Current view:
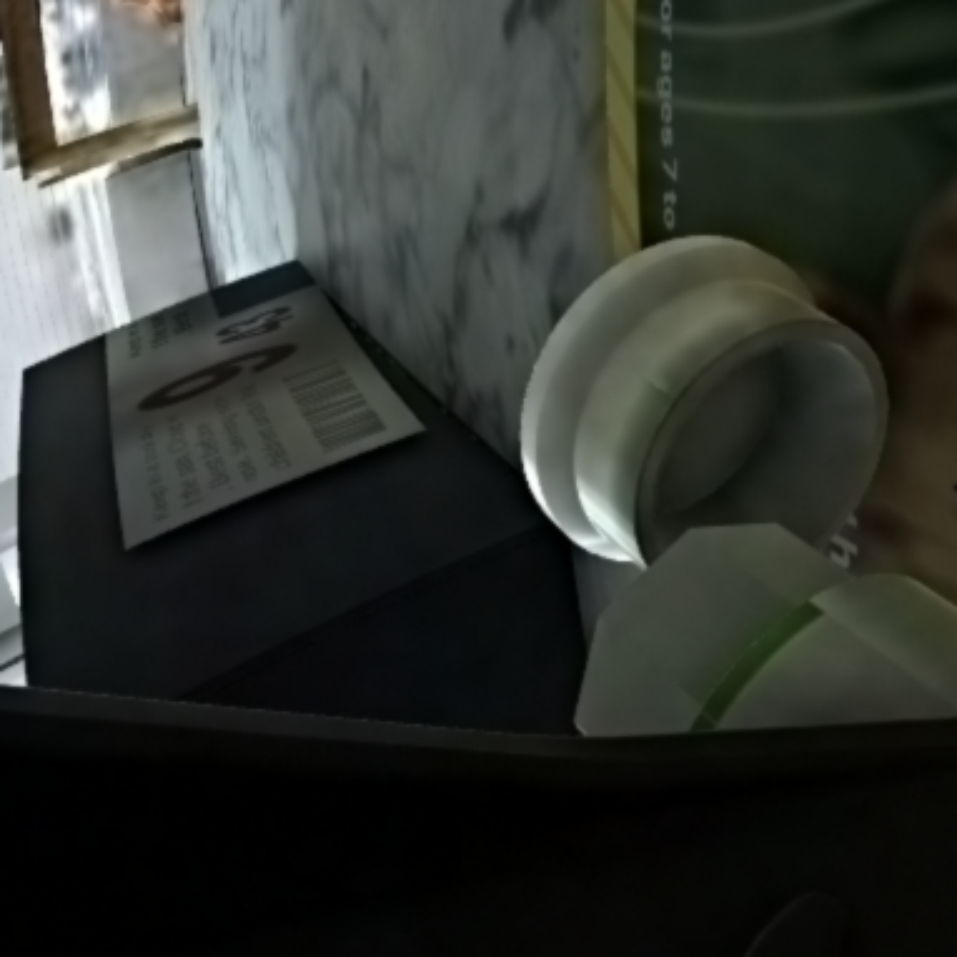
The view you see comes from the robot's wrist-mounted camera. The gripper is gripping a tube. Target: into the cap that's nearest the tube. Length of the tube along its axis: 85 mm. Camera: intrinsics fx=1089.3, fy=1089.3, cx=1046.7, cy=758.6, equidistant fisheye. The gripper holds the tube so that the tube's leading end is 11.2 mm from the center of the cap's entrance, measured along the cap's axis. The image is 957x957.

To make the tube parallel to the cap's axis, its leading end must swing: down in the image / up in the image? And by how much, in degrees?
2 degrees up

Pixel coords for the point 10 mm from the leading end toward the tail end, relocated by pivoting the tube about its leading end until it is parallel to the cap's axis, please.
[770, 719]

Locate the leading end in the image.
[695, 649]

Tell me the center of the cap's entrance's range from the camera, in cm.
10.0 cm

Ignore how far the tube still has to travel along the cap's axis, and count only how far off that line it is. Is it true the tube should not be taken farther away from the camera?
No

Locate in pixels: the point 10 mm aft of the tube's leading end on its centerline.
[776, 715]

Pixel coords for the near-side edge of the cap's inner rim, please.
[697, 395]

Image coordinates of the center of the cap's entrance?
[770, 468]

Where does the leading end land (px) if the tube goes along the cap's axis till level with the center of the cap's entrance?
[623, 581]

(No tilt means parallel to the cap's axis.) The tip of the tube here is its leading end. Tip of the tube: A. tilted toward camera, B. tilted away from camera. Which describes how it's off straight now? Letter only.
A
